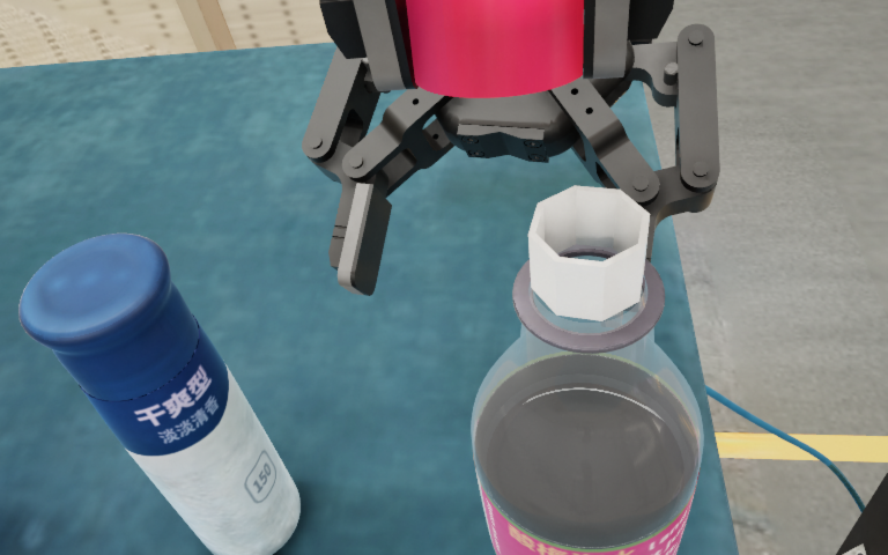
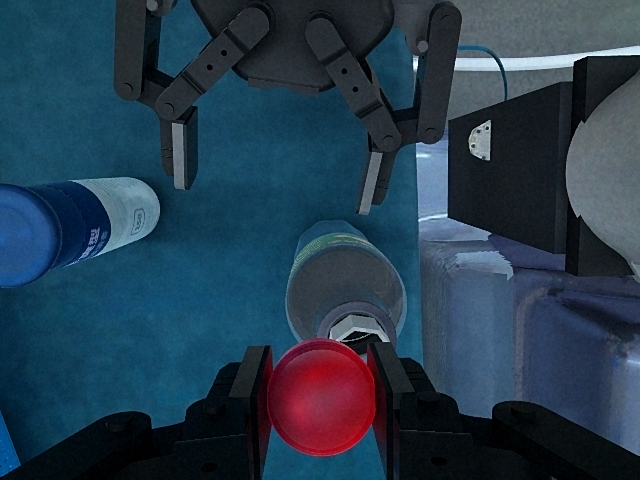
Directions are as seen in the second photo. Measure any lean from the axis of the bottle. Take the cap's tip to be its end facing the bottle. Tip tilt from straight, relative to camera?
15° away from the camera.
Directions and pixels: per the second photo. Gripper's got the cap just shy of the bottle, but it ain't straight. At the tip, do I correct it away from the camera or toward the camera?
Toward
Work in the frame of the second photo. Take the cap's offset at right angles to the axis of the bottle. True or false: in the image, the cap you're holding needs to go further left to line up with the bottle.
False
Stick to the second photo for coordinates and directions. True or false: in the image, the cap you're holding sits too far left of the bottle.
True
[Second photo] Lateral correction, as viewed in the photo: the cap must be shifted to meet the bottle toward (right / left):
Right
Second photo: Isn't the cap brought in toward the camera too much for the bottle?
Yes
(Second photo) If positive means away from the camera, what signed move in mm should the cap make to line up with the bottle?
+6.0 mm
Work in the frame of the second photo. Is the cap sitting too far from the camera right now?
No
